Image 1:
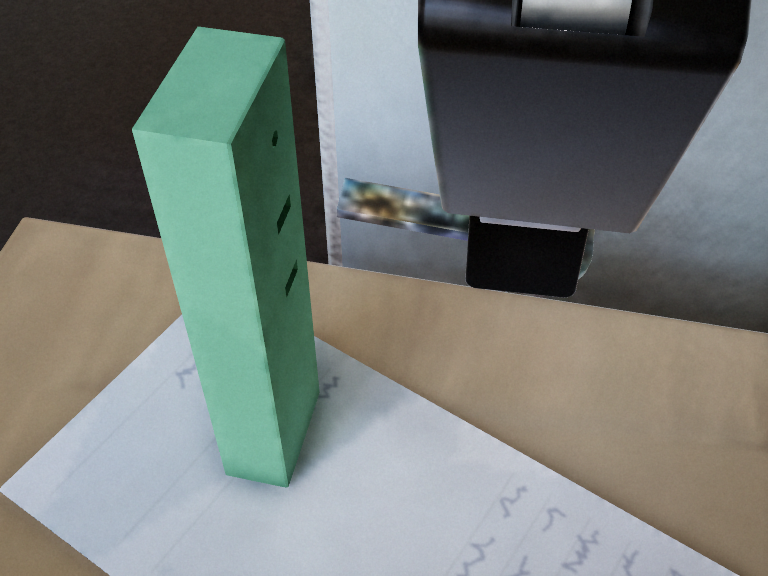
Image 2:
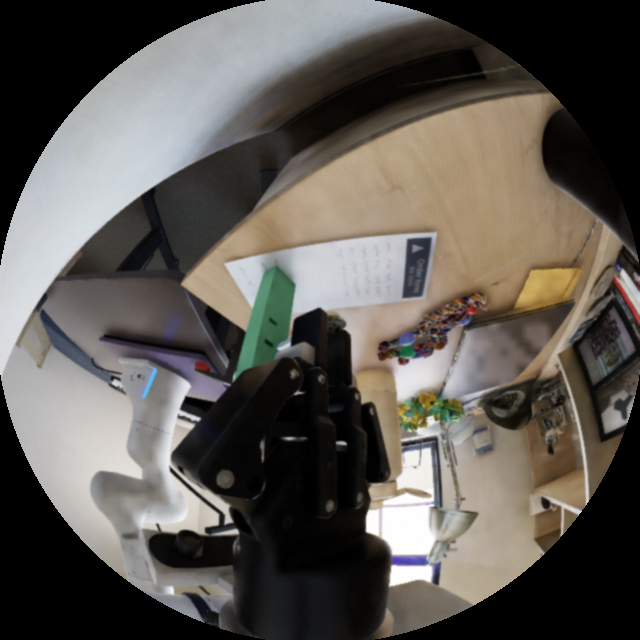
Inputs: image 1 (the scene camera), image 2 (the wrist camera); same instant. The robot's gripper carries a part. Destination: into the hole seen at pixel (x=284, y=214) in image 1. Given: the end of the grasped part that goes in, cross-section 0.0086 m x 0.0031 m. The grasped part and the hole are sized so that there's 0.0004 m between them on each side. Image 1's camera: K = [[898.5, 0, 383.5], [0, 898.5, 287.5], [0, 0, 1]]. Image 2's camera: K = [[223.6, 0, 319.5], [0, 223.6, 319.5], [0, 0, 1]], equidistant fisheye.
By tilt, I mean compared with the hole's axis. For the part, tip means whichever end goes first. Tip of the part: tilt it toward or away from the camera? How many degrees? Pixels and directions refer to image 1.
Away, 6°
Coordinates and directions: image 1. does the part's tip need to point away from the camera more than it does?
yes
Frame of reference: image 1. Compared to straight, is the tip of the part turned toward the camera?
Yes
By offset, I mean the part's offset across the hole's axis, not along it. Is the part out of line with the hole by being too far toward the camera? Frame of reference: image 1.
Yes
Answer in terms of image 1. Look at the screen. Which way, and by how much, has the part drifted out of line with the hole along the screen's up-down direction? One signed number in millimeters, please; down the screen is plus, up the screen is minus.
-5.5 mm
